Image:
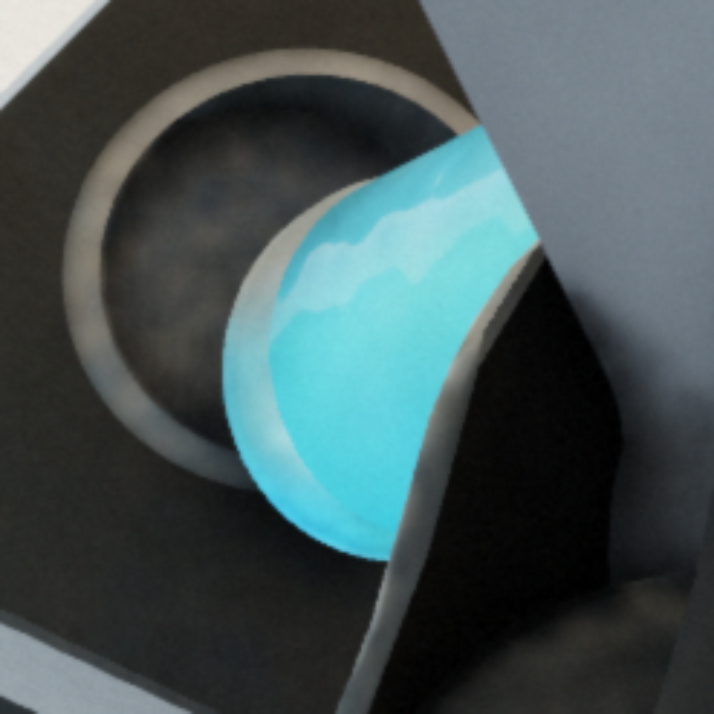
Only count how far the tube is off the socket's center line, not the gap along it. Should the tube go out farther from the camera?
No
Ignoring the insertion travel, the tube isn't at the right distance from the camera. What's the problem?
It's too far from the camera.
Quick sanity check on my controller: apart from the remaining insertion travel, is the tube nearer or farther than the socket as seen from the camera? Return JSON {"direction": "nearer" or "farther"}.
{"direction": "farther"}
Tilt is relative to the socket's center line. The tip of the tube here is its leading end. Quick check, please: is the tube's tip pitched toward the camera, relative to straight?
Yes
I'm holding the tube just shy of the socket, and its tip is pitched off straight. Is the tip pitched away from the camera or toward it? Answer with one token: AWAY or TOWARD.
TOWARD
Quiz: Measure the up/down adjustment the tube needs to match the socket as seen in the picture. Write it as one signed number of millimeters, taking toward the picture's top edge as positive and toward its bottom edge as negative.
+17 mm
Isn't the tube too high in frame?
No
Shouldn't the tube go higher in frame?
Yes
